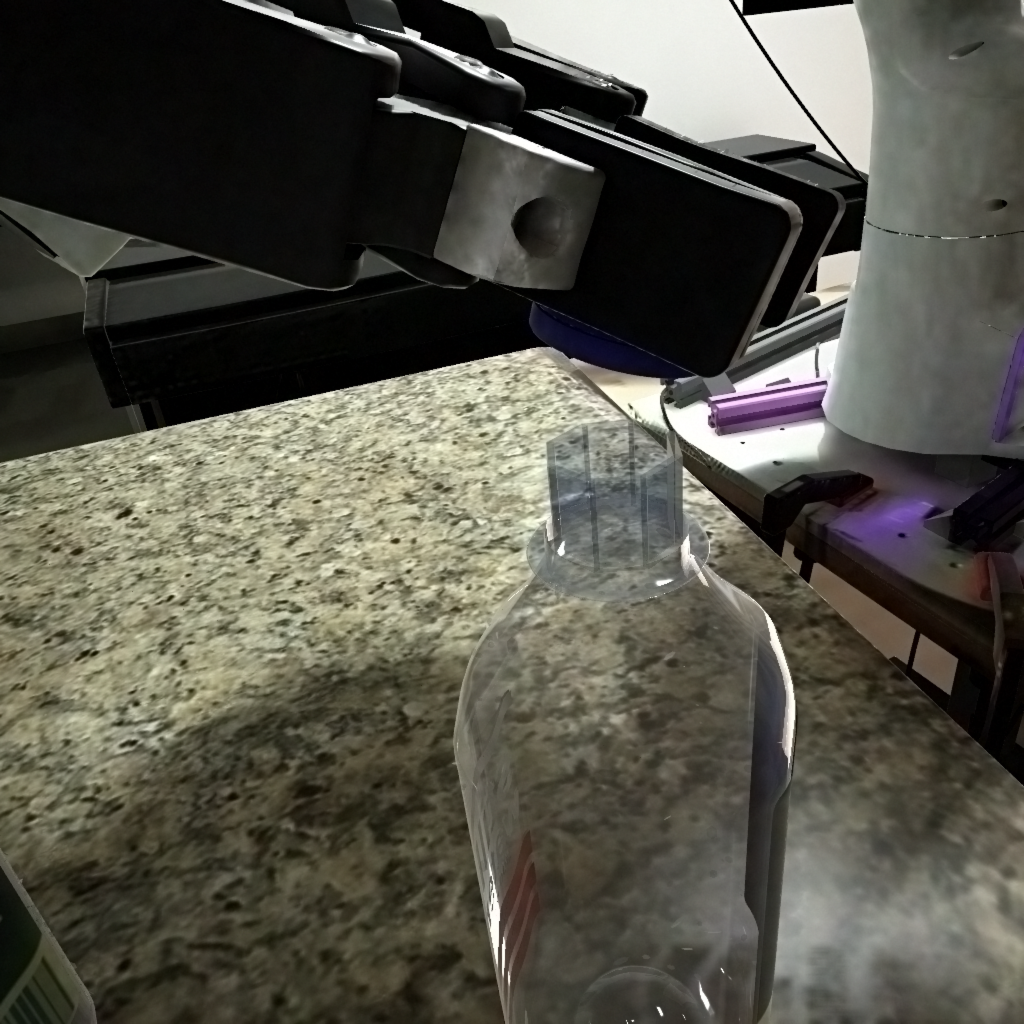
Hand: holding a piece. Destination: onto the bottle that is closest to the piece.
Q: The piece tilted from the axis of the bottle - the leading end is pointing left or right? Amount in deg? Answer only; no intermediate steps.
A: 17 deg left

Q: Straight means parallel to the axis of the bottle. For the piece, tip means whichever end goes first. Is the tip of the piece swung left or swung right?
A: It's swung left.

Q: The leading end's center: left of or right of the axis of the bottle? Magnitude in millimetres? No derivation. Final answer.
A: 2.0 mm right

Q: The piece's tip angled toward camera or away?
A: toward

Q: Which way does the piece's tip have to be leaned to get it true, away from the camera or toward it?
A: Away

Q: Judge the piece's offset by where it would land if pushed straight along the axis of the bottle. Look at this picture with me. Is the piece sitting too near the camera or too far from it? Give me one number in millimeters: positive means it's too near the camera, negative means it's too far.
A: +0.8 mm

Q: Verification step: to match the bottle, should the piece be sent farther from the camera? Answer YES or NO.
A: YES
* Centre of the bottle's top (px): [612, 449]
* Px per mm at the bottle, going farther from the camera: 2.7
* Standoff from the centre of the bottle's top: 19.2 mm
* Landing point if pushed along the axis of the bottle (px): [624, 450]
